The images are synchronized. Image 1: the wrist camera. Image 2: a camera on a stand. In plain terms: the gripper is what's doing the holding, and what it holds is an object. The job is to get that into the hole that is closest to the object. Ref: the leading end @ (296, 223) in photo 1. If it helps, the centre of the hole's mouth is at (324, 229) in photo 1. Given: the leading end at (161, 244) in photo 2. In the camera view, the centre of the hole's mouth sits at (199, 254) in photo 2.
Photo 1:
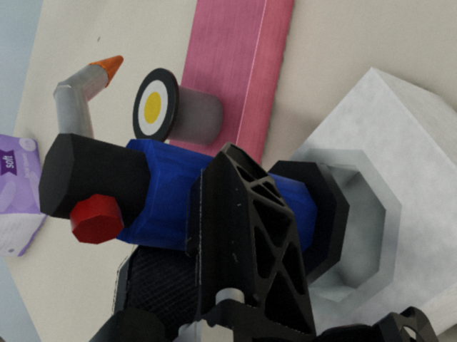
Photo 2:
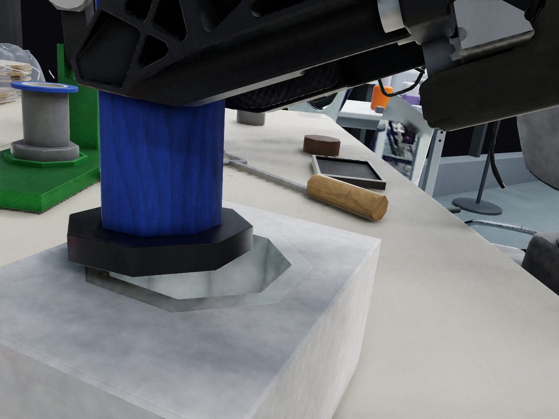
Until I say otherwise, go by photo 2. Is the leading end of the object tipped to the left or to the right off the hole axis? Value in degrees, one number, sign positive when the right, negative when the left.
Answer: 2
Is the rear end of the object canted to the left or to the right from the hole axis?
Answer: left
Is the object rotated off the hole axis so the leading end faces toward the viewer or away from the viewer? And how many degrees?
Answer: toward, 5°
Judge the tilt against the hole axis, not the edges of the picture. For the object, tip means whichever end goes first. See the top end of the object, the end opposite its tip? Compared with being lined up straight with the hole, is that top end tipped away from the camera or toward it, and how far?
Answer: Away from the camera, 5 degrees.
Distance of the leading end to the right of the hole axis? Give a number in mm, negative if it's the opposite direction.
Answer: -11
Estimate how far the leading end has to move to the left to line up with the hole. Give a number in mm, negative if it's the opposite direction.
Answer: -11
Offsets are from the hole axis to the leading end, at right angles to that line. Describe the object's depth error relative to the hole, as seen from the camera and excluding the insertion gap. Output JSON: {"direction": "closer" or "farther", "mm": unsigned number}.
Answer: {"direction": "closer", "mm": 2}
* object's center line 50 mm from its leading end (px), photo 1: (190, 201)
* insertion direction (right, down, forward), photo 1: [0.77, 0.12, 0.63]
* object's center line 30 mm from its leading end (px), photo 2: (161, 133)
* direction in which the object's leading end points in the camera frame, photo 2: [-0.06, 0.97, 0.23]
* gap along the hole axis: 3 mm
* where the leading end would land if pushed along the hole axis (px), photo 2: (160, 255)
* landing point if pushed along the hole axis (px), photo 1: (303, 224)
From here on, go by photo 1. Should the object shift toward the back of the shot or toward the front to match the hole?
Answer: Toward the front
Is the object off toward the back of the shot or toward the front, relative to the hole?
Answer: Toward the back
